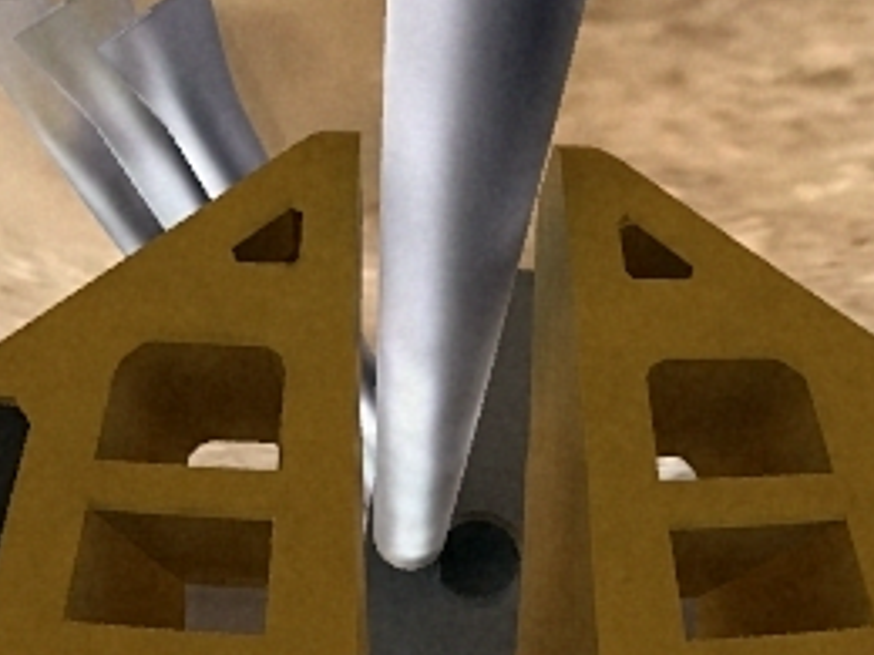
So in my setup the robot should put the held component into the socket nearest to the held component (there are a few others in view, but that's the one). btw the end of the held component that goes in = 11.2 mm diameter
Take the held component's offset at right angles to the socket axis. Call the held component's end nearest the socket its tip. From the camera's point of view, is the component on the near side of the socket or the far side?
The far side.
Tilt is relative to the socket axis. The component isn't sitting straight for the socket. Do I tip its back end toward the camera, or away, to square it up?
Away
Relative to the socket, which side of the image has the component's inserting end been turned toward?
Left
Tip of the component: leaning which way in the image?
Left
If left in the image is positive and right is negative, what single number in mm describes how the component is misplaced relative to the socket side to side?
+9.1 mm
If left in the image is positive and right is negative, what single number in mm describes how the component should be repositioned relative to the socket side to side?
-9.1 mm
